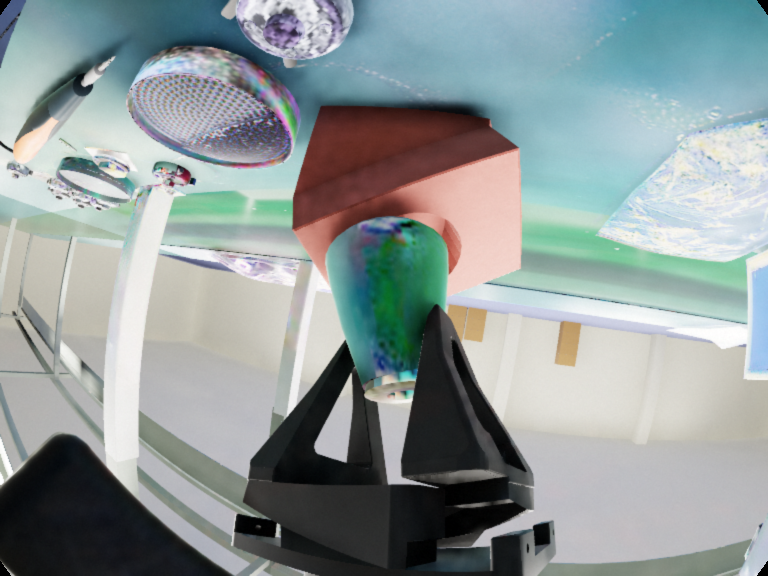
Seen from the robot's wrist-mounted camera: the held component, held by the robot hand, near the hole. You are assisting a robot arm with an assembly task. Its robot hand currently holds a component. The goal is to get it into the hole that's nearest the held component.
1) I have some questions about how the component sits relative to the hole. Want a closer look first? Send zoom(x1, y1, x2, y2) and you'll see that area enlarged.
zoom(250, 90, 580, 420)
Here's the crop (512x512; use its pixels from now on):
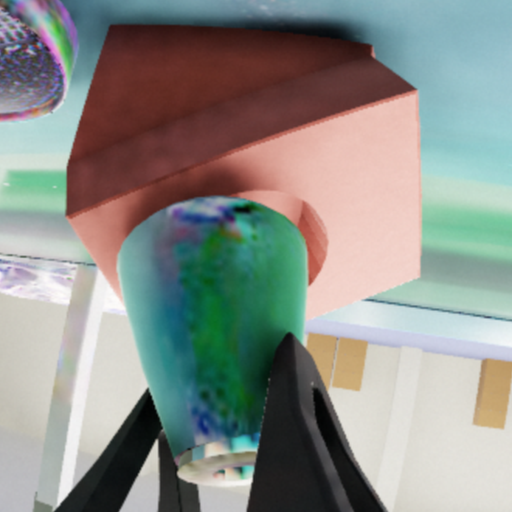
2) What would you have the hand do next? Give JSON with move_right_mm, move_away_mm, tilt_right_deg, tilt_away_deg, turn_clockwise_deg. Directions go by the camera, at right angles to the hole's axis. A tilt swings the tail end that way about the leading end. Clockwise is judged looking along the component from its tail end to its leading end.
{"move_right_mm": 10.7, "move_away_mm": 16.3, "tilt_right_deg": 10, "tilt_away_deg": -6, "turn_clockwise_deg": 0}
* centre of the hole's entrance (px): [246, 263]
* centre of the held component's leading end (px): [211, 258]
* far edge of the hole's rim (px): [264, 316]
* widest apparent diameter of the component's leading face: 177 px
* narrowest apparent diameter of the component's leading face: 114 px
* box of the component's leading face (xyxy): [122, 193, 299, 307]
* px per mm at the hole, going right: 2.7
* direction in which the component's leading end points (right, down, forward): [-0.07, -0.82, 0.57]
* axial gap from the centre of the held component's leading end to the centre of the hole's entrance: 8 mm
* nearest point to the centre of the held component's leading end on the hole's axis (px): [252, 279]
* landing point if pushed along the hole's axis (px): [206, 242]
